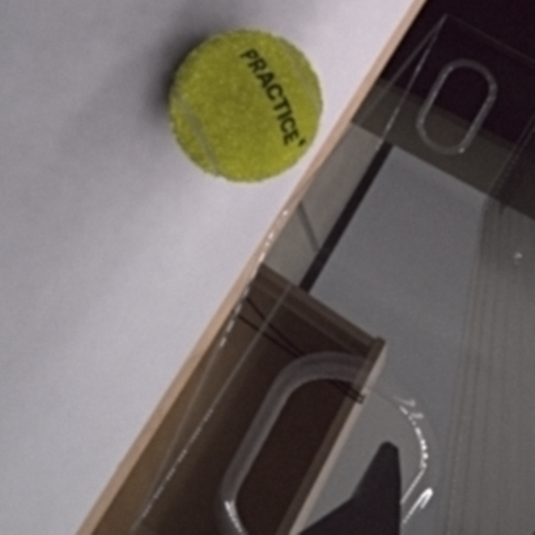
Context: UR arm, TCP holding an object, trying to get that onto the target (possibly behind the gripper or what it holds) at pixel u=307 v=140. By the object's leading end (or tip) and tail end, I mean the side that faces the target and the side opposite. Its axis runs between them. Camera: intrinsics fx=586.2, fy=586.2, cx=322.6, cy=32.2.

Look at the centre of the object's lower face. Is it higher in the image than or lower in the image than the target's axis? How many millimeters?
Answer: Higher, 1.5 mm
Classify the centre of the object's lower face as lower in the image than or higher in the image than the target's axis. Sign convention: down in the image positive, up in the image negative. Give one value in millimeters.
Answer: -1.5
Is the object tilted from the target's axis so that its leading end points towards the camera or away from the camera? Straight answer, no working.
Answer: Towards
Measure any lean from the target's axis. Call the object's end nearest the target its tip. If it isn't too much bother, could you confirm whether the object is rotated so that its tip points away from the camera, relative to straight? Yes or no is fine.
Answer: No
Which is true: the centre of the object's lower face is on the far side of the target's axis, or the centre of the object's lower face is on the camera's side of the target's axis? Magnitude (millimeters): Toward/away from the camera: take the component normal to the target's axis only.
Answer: Camera's side, 2.6 mm
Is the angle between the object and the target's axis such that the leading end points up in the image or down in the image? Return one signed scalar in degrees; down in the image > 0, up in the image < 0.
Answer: -1
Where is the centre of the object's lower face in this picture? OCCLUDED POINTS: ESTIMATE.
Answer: (355, 162)
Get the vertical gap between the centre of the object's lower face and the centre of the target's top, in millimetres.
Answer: 22.7 mm
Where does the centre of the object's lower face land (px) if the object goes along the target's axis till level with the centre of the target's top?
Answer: (308, 136)
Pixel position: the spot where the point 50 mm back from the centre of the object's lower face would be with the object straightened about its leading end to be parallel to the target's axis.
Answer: (470, 227)
